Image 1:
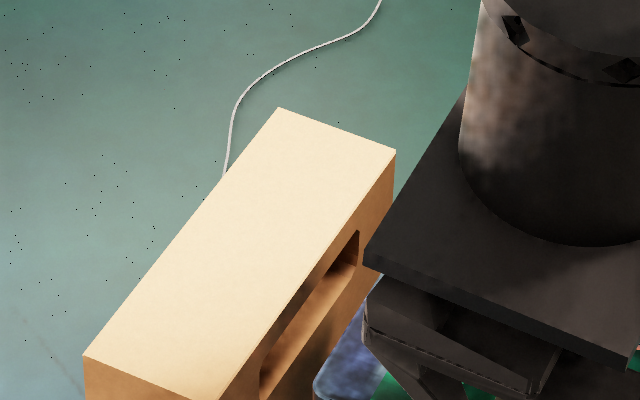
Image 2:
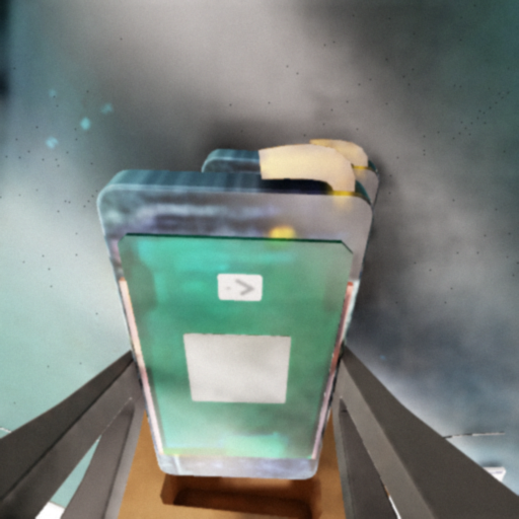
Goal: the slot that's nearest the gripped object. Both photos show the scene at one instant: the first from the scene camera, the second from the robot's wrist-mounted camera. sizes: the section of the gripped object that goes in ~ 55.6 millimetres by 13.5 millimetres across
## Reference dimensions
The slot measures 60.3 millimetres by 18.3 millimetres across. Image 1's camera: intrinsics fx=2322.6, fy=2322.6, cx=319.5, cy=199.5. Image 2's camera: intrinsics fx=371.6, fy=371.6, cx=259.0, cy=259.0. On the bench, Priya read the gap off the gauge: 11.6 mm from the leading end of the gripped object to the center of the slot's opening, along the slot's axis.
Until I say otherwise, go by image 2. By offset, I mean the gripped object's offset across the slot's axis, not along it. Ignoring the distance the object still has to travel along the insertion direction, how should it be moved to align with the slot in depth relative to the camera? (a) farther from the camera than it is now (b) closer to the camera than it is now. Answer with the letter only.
b

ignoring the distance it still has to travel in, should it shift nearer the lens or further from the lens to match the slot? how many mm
nearer the lens, 2.8 mm

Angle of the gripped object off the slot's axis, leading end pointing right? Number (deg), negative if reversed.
1

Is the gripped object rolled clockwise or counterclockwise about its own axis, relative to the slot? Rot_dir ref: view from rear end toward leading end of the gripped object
counterclockwise

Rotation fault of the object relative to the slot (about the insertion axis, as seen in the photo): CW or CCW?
CCW
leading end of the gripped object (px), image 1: (350, 332)
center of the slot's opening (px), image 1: (310, 315)
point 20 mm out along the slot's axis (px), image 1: (375, 340)
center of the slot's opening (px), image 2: (242, 485)
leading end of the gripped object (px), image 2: (238, 462)
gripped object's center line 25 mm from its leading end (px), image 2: (238, 423)
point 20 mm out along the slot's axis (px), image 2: (243, 458)
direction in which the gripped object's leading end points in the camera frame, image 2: [-0.03, 0.83, 0.56]
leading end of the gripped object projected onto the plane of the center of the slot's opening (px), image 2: (238, 477)
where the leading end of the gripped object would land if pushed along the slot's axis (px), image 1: (313, 317)
